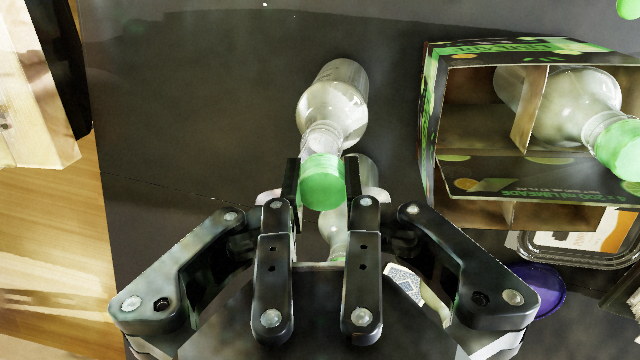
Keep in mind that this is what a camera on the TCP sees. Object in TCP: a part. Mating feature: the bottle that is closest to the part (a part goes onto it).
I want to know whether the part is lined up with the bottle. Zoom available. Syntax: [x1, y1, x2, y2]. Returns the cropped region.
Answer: [260, 130, 360, 230]
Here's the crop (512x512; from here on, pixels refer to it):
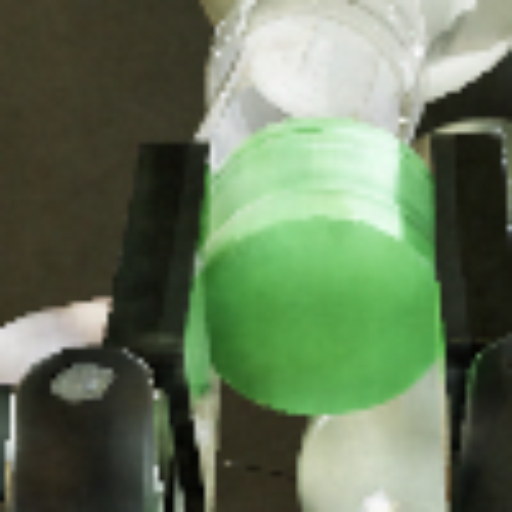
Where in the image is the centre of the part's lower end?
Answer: [322, 217]
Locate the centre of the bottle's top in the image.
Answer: [292, 152]
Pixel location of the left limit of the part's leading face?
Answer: [203, 191]
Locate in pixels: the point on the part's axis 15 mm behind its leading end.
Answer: [321, 307]
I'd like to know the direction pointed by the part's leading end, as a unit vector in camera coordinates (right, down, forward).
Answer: [0.01, -0.60, 0.80]
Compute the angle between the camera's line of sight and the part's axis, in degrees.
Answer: 36°
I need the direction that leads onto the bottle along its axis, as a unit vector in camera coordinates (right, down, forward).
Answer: [0.14, -0.48, 0.86]
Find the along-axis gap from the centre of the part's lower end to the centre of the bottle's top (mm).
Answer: 3.6 mm
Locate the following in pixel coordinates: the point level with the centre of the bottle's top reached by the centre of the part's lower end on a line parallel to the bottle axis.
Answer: [326, 201]
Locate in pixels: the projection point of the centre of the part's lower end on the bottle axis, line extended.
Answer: [286, 167]
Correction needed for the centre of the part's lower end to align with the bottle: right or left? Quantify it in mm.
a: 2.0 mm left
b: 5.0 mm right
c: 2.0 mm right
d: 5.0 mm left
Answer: d
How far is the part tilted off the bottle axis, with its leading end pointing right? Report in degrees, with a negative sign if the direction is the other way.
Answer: -9
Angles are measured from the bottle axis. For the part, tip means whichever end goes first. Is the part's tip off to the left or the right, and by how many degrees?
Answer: The left, 9°
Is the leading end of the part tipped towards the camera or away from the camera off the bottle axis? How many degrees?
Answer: towards, 6°
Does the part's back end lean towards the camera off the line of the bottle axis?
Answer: no
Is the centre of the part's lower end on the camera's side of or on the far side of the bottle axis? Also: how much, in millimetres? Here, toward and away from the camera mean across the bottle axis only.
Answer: far side, 4.3 mm
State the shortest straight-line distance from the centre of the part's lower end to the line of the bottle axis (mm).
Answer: 6.6 mm
